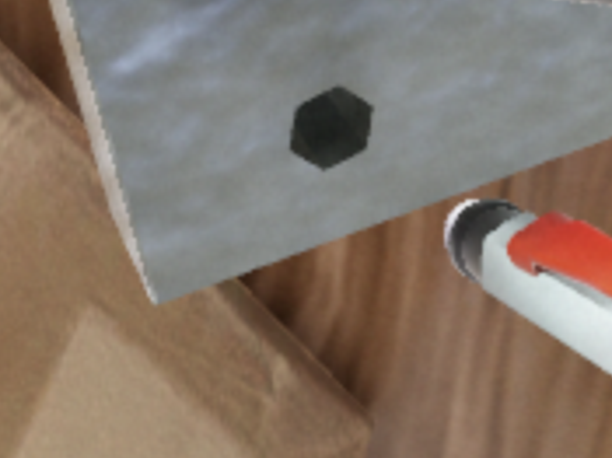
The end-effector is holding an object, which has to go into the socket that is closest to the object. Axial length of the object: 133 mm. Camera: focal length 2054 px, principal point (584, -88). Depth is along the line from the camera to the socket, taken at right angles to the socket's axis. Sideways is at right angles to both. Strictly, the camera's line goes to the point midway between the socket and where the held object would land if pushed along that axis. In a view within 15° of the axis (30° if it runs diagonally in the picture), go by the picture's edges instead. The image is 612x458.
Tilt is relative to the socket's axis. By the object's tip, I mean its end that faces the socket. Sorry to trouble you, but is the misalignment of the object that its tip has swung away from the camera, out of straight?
Yes
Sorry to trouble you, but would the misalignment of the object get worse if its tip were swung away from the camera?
Yes
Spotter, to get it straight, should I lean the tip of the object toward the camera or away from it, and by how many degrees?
Toward the camera, 14.1°
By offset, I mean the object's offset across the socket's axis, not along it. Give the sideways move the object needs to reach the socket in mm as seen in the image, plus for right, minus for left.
-5.2 mm
